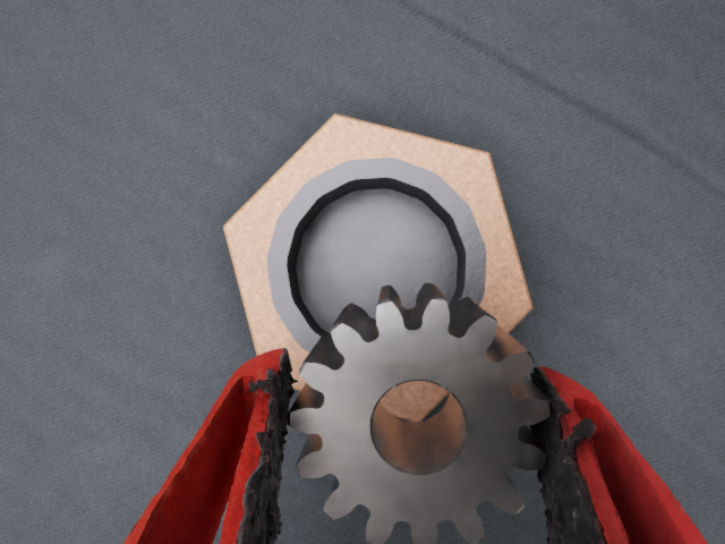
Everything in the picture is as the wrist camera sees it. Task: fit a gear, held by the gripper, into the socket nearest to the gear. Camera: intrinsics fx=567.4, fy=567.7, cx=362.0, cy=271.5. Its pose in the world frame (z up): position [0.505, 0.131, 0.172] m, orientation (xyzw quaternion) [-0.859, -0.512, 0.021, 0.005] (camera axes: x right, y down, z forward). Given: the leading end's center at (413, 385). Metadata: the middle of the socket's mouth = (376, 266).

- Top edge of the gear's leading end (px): (413, 281)
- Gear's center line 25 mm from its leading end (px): (418, 426)
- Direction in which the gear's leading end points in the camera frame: [0.06, -0.06, 1.00]
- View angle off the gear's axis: 15°

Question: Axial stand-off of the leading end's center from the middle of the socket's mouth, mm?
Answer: Hard to tell from nearly end-on: probably 14 to 29 mm. A look from the side would help.
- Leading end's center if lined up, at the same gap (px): (375, 262)
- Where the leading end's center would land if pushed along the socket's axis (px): (407, 368)

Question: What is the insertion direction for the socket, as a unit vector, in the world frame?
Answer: [0.00, 0.00, -1.00]

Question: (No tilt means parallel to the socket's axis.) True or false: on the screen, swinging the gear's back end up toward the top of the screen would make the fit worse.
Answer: False

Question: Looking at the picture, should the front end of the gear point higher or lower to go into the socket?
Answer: lower

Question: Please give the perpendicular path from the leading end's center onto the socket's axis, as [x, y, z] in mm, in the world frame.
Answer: [-25.9, 5.3, 0.0]

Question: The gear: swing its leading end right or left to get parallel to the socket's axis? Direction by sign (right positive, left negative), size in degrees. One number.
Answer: -1

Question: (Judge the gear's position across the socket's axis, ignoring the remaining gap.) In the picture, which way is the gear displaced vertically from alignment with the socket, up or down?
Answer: Down

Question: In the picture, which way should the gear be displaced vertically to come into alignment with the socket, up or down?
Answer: Up

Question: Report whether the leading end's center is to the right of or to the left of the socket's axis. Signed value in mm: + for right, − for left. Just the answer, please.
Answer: 8

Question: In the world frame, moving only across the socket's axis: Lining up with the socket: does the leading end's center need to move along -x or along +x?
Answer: -x
